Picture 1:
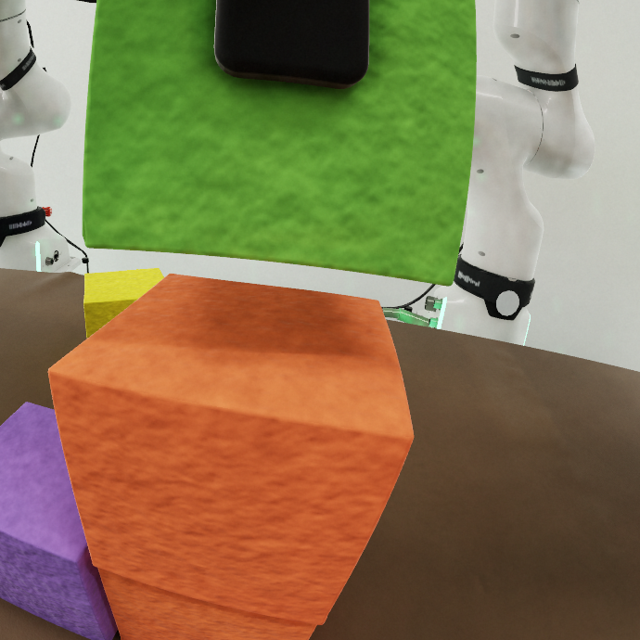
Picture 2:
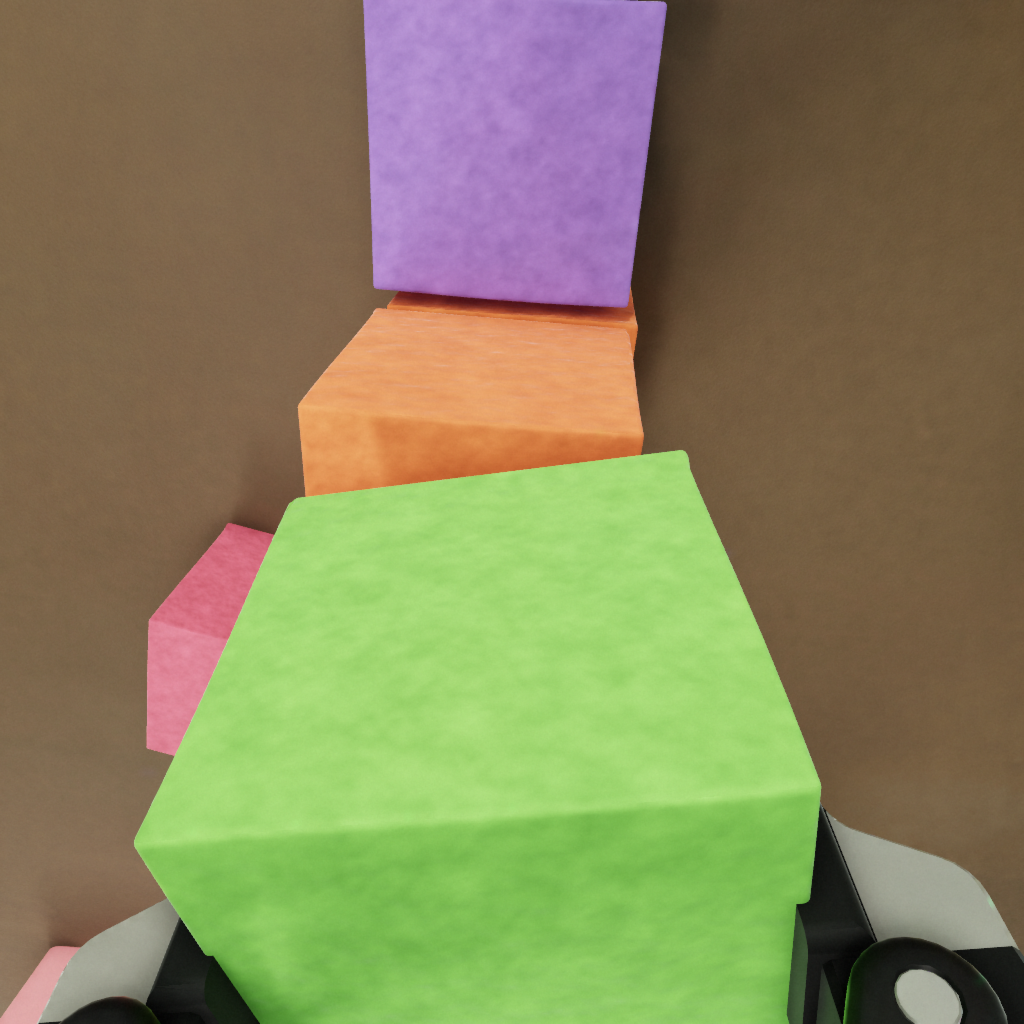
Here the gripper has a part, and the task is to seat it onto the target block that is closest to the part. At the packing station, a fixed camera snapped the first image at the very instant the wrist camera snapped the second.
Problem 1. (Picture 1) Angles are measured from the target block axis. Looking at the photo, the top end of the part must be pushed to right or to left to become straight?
left

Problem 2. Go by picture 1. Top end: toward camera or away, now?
away

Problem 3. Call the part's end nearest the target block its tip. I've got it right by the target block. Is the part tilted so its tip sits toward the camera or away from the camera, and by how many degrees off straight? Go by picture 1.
Tip toward the camera, 4°

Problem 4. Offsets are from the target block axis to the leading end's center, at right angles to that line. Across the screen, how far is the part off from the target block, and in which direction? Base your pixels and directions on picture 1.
1 mm to the right

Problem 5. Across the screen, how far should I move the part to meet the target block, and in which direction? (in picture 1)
1 mm to the left

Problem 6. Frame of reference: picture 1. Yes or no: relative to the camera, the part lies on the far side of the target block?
Yes

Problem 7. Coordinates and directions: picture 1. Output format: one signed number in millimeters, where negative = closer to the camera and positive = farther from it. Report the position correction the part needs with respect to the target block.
-11
